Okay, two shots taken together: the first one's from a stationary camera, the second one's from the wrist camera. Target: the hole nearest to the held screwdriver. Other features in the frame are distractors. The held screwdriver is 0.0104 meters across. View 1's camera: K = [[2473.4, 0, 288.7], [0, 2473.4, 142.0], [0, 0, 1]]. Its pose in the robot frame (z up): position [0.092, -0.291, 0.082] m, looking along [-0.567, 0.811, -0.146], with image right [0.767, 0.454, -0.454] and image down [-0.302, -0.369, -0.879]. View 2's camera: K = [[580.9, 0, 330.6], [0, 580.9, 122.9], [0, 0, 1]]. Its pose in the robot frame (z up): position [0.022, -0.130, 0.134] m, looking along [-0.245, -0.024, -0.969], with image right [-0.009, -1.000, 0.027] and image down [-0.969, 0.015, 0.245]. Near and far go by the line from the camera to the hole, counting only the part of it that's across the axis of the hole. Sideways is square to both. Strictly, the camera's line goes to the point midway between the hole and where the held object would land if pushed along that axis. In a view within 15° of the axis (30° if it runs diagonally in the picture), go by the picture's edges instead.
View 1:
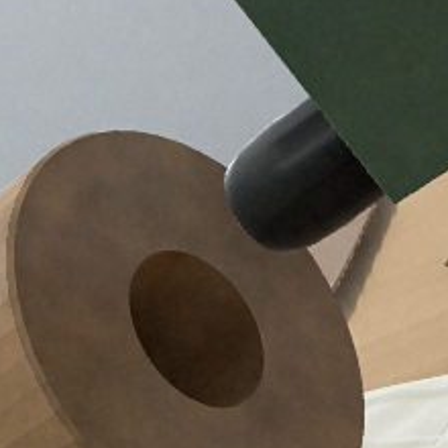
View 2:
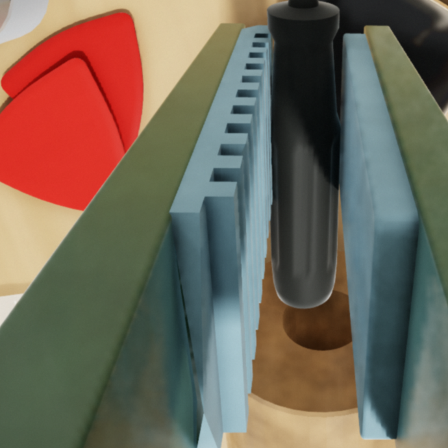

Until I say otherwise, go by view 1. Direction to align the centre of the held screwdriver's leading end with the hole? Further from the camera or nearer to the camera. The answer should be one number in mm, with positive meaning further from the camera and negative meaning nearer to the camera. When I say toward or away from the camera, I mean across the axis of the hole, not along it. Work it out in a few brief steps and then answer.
View 1: leading end at (260, 209), hole at (197, 328)
View 2: leading end at (304, 292), hole at (323, 318)
Let g be the gap along the axis, d the offset away from view 1's camera, and s the offset downward in view 1
s ≈ -5.1 mm
In view 1 it looks 9.8 mm out along the axis: 0.77 g + 0.64 d + 0.01 s = 9.8
In view 2 it looks -3.0 mm across the axis (right is positive): -1.0 d + 0.06 s = -3.0
Solving: g = 10.6 mm, d = 2.7 mm
=> -2.7
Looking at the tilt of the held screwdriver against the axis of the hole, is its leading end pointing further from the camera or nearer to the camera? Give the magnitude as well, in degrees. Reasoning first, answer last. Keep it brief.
Leading end at (260, 209)
10 mm back along its center line: (338, 151)
If it were straight, that would be at (340, 152)
The difference has a component of 1.5 px nearer to the camera
At about 7.1 px/mm, that's 1.5 / 7.1 = 0.2 mm
Its rear end leans asin(0.2 / 10) = 1° that way, so its leading end points further from the camera
=> further, 1°
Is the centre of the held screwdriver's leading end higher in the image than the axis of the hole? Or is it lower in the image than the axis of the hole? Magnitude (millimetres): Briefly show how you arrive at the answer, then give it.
Leading end at (260, 209), hole at (197, 328)
Gap along the axis ≈ 10.6 mm
Pushed straight in, it lands at (180, 267)
Its miss has a component of 60.1 px toward the top of the picture
Scale that way ≈ 11.74 px/mm
Offset = 60.1 / 11.74 = 5.1 mm
=> higher, 5.1 mm
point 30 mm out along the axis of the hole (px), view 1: (442, 160)
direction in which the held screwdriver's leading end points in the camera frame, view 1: [-0.63, 0.49, 0.60]
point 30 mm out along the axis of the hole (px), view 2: (321, 175)
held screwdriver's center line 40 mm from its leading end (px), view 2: (303, 65)
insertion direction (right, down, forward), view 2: [0.00, 0.90, 0.44]
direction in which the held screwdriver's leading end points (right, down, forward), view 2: [-0.02, 0.89, 0.46]
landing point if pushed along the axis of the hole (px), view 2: (305, 339)
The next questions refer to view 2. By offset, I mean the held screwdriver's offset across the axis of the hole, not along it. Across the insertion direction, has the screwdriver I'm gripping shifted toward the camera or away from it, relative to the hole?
It has shifted toward the camera.
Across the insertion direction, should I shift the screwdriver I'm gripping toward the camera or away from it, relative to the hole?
I should shift it away from the camera.
